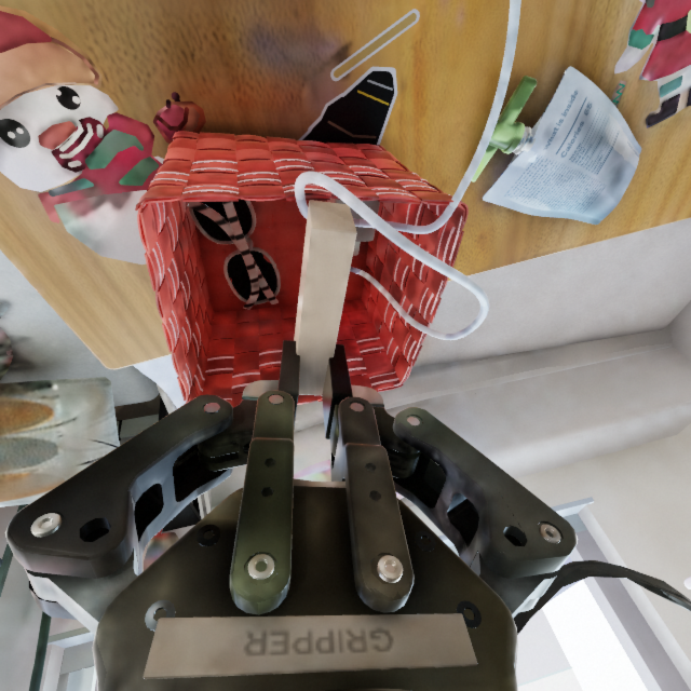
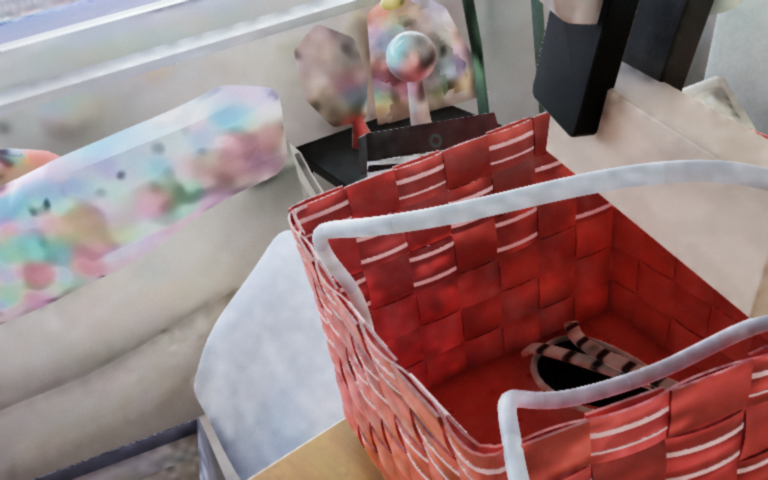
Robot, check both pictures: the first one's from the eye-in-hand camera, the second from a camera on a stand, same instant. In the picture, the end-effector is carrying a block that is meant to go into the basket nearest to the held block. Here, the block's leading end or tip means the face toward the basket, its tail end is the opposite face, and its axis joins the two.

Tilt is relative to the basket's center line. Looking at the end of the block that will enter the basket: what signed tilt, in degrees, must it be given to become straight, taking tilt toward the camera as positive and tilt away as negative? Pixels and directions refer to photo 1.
8°

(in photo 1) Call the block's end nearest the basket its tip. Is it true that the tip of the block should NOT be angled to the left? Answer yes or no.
no

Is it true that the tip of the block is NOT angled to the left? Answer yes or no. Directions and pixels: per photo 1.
yes

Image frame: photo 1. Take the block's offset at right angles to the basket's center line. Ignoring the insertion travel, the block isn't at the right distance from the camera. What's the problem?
It's too close to the camera.

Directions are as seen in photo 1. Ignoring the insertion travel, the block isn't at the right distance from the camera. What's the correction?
Move it farther from the camera.

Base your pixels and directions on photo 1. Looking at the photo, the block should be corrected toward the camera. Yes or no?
No
